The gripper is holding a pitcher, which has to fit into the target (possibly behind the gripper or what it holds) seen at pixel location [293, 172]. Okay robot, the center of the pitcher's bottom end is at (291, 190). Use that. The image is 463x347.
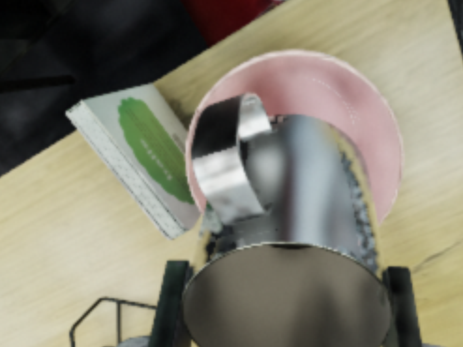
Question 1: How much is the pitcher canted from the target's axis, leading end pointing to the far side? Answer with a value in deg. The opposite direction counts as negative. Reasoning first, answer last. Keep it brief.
If it were straight, the pitcher would be seen about 20° from end-on
It's seen about 31° from end-on
Its tail end leans 31 - 20 = 11° to the far side, so its leading end points to the near side
=> -11
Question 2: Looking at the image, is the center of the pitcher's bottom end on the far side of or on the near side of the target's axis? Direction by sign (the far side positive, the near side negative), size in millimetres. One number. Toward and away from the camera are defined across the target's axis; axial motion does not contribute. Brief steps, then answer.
Leading end at (291, 190), target at (293, 172)
Gap along the axis ≈ 31.9 mm
Pushed straight in, it lands at (293, 171)
Its miss has a component of 1.2 px to the near side
Scale that way ≈ 1.68 px/mm
Offset = 1.2 / 1.68 = 0.7 mm
=> -0.7
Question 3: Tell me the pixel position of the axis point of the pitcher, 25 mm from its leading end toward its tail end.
(290, 219)
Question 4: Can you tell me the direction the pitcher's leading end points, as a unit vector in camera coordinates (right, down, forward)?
[0.03, -0.63, 0.78]
